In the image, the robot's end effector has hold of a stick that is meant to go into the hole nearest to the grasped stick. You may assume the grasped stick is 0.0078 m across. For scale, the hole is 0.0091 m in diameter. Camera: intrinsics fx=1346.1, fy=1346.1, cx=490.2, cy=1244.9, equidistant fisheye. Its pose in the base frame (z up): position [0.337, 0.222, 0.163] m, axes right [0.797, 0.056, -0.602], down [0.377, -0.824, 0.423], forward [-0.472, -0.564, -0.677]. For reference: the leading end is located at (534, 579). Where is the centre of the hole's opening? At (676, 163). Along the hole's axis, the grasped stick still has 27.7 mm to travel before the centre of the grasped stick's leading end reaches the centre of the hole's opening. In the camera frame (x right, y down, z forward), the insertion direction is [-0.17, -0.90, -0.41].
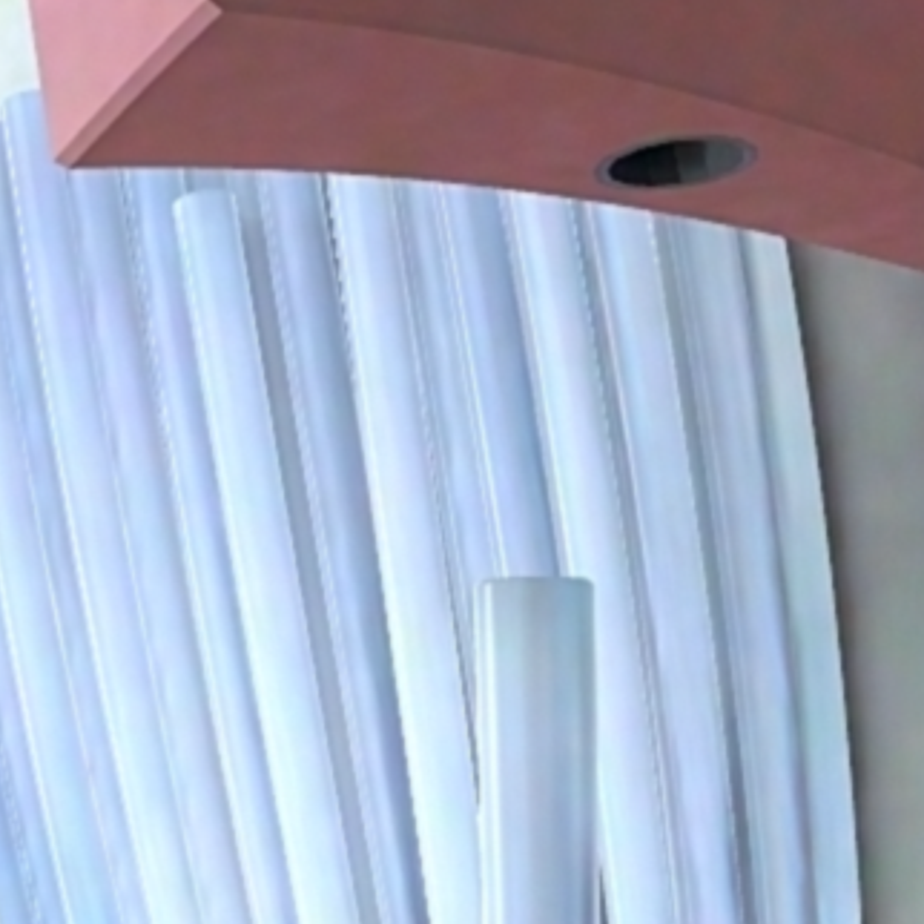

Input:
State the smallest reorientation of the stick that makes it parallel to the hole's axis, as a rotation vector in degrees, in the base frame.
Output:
[4, 1, 7]
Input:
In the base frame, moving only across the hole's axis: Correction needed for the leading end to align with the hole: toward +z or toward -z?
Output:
-z
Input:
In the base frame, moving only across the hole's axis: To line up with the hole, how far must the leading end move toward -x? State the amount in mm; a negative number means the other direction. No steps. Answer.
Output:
-10.4
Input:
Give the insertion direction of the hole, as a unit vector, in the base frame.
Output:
[-0.28, 0.96, 0.00]
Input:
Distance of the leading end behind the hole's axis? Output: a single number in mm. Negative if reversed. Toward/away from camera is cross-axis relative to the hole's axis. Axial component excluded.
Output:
-2.3
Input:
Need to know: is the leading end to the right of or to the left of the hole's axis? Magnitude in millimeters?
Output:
13.9 mm left
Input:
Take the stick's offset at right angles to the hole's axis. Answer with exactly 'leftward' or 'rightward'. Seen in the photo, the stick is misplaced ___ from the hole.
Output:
leftward
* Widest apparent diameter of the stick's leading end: 120 px
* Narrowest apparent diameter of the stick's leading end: 6 px
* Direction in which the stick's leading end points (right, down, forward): [-0.03, -0.90, -0.43]
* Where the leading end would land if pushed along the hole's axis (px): (459, 186)
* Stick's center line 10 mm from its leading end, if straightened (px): (560, 729)
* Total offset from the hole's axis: 14.1 mm
